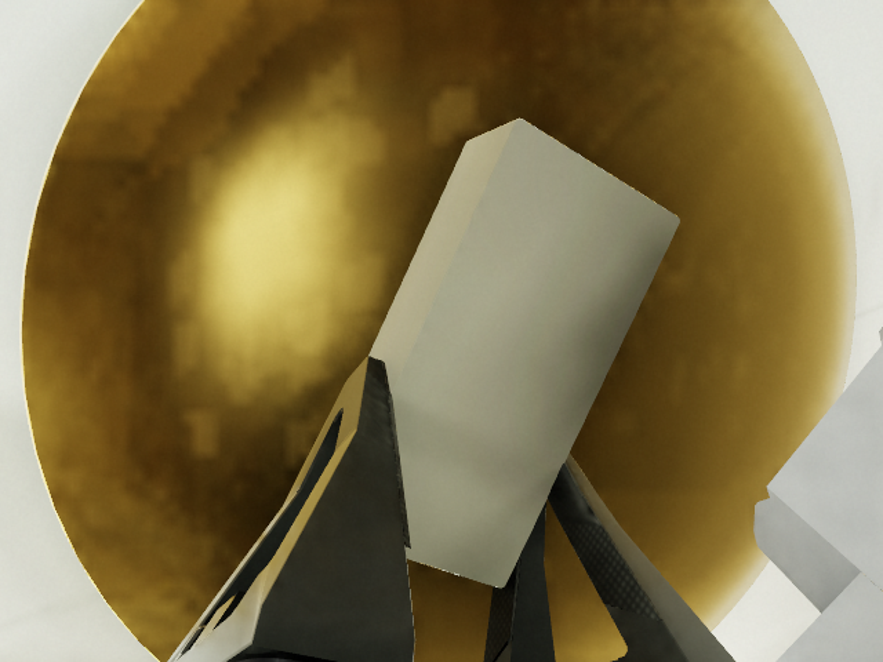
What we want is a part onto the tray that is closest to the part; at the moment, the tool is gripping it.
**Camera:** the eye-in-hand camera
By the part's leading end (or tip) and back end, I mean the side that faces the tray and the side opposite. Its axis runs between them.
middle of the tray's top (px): x=509, y=349
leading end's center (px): x=465, y=343
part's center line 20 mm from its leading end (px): x=494, y=356
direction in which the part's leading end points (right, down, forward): [-0.34, -0.16, 0.93]
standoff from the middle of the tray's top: 2 mm
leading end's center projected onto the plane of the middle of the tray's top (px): x=462, y=341
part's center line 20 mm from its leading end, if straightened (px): x=494, y=355
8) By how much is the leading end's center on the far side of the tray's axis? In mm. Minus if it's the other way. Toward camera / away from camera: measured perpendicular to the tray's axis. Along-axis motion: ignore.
-16
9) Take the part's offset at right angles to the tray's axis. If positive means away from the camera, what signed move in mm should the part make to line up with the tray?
+16 mm
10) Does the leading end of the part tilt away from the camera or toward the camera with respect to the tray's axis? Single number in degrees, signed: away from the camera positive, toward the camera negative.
-1
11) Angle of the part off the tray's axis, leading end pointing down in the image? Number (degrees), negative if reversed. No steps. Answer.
-1
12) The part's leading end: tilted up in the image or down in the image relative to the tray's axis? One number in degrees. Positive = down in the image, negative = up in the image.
-1
